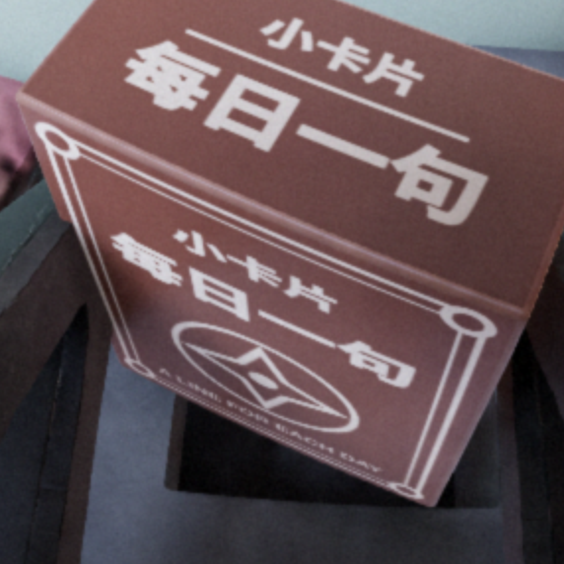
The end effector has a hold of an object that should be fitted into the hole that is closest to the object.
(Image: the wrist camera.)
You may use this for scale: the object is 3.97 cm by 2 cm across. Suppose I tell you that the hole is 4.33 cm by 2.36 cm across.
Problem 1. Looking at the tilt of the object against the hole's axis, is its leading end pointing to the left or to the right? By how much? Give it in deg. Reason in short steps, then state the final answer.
Leading end at (308, 369)
50 mm back along its center line: (312, 136)
If it were straight, that would be at (358, 130)
The difference has a component of 43.2 px to the left
At about 13.2 px/mm, that's 43.2 / 13.2 = 3.3 mm
Its rear end leans asin(3.3 / 50) = 4° that way, so its leading end points to the right
Answer: right, 4 deg
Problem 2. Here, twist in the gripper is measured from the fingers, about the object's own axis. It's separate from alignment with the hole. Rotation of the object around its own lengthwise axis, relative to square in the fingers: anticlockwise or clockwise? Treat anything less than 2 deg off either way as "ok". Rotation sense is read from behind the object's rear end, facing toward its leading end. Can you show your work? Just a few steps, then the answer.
Across its leading end, its midline runs from (160, 299) to (467, 434)
Square in the fingers, that would run from (139, 357) to (478, 371)
So it's rolled about 24° clockwise
Answer: clockwise
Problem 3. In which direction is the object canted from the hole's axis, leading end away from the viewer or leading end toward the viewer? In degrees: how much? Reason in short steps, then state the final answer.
If it were straight, the object would be seen about 22° from end-on
It's seen about 21° from end-on
Its rear end leans 22 - 21 = 1° toward the viewer, so its leading end points away from the viewer
Answer: away, 1 deg
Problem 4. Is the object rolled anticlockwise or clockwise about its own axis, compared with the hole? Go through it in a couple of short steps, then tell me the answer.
Across its leading end, its midline runs from (160, 299) to (467, 434)
Matched to the hole, that would run from (139, 356) to (478, 373)
So it's rolled about 23° clockwise
Answer: clockwise
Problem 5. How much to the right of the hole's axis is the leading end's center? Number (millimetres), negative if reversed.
-5.1
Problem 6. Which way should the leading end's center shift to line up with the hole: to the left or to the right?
right
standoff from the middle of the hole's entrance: 19.3 mm
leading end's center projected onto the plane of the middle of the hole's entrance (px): (297, 419)
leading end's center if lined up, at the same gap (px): (353, 371)
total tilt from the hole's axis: 4 deg
